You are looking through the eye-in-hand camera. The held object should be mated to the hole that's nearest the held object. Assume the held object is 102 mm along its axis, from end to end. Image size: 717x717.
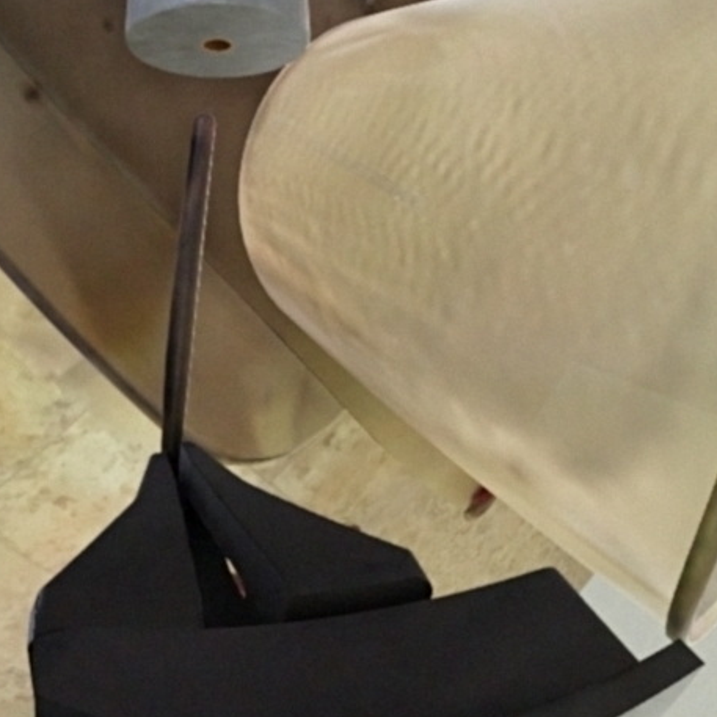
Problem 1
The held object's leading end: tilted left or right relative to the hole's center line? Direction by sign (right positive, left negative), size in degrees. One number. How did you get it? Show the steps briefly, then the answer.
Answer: Leading end at (205, 112)
50 mm back along its center line: (184, 335)
If it were straight, that would be at (201, 347)
The difference has a component of 18.8 px left
At about 4.7 px/mm, that's 18.8 / 4.7 = 4.0 mm
Its back end leans asin(4.0 / 50) = 5° that way, so its leading end points right
Answer: 5
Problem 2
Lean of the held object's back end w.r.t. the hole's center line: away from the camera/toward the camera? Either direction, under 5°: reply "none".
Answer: away
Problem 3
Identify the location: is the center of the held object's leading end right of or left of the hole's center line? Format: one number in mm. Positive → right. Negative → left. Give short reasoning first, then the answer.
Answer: Leading end at (205, 112), hole at (217, 45)
Gap along the axis ≈ 15.2 mm
Pushed straight in, it lands at (205, 48)
Its miss has a component of 11.4 px left
Scale that way ≈ 4.46 px/mm
Offset = 11.4 / 4.46 = 2.6 mm
Answer: -2.6
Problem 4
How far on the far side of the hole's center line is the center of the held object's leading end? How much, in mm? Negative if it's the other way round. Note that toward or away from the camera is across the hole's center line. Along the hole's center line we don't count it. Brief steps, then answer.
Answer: Leading end at (205, 112), hole at (217, 45)
Gap along the axis ≈ 15.2 mm
Pushed straight in, it lands at (205, 48)
Its miss has a component of 2.8 px away from the camera
Scale that way ≈ 1.78 px/mm
Offset = 2.8 / 1.78 = 1.6 mm
Answer: 1.6
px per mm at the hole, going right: 4.5
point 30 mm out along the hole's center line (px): (216, 177)
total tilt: 15°
